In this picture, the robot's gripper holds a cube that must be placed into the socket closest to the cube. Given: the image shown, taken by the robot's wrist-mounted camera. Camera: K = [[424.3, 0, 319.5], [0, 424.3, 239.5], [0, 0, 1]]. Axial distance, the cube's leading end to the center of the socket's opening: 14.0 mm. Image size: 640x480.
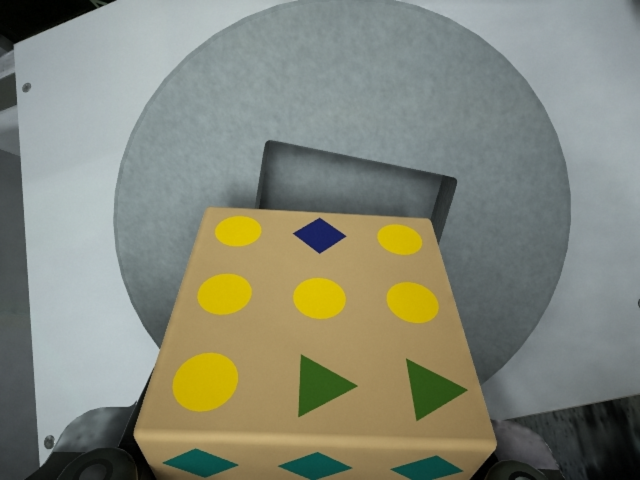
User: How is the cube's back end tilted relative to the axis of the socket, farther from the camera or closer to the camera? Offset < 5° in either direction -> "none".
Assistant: Farther
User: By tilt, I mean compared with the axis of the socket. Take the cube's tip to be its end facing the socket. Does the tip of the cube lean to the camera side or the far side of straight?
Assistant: It leans to the camera side, by 24°.
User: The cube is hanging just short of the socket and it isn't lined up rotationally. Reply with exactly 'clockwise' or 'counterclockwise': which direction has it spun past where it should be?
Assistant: counterclockwise
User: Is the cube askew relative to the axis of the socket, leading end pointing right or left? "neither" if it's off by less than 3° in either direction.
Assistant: neither
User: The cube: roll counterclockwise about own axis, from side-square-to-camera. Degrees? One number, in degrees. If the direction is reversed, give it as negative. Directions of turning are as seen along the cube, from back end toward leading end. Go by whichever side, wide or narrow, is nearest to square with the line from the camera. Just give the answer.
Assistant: -3
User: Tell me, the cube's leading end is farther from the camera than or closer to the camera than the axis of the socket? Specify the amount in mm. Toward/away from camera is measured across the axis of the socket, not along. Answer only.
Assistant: 5 mm farther
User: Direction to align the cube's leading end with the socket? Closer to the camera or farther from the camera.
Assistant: Closer
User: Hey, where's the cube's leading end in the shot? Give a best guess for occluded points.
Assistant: [313, 284]
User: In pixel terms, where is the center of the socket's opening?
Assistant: [342, 250]
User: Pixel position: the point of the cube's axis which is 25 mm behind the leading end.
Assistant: [312, 358]
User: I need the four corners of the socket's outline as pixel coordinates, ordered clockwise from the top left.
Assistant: [265, 138], [458, 178], [408, 345], [237, 316]
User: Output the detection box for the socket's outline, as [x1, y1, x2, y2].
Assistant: [237, 138, 458, 345]
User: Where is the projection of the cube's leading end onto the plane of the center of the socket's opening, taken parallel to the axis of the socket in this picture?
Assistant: [313, 267]
